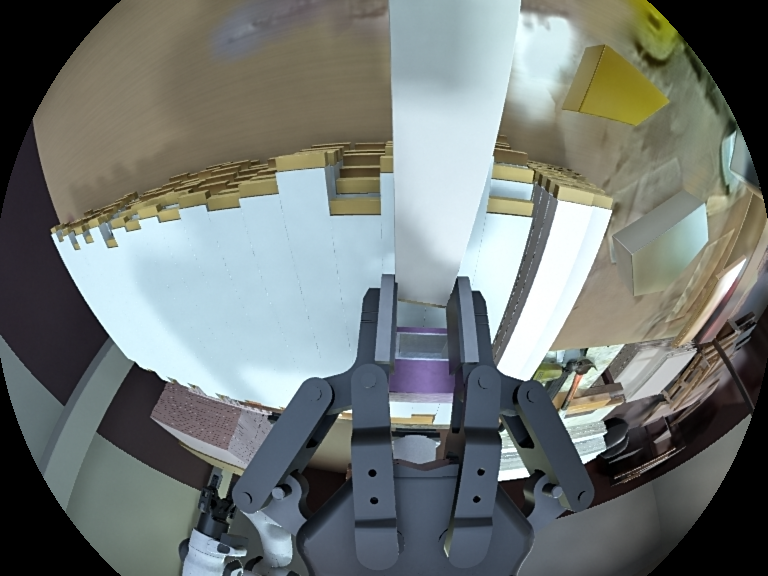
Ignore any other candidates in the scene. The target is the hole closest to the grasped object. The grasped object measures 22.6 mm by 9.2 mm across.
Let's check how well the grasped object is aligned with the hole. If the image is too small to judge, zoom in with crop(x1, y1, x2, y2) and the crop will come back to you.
crop(290, 160, 560, 430)
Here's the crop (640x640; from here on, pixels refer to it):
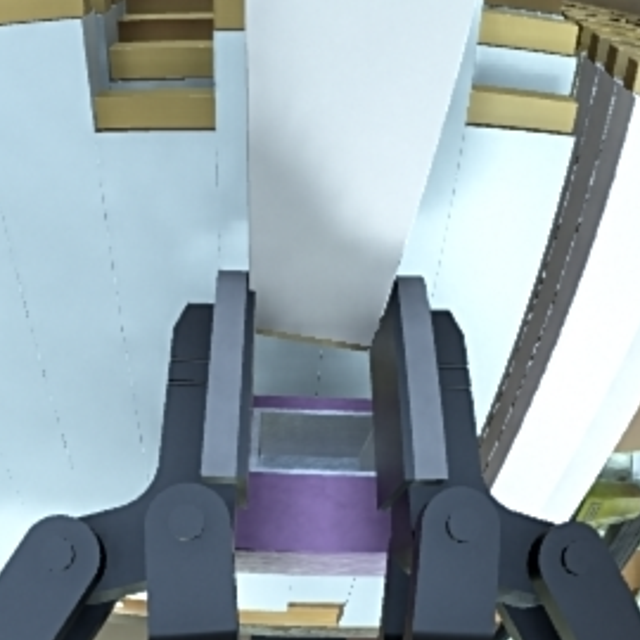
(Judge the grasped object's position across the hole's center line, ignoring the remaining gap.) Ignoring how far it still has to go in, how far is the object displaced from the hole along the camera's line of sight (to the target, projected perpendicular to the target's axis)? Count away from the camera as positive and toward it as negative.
+13.6 mm
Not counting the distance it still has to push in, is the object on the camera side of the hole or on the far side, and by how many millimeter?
On the far side, 13.6 mm.
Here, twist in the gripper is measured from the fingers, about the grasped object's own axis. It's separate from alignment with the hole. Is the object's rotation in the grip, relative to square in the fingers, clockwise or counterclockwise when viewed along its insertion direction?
Clockwise
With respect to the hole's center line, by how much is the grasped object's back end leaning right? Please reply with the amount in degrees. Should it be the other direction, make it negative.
0
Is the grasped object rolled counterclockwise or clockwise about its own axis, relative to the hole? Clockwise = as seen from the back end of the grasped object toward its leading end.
Clockwise
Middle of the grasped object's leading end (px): [310, 332]
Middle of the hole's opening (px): [320, 441]
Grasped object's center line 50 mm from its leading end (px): [339, 146]
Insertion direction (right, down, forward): [0.05, 0.52, 0.86]
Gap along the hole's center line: 21.9 mm
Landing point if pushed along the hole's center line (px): [303, 379]
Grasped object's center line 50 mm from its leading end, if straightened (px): [336, 146]
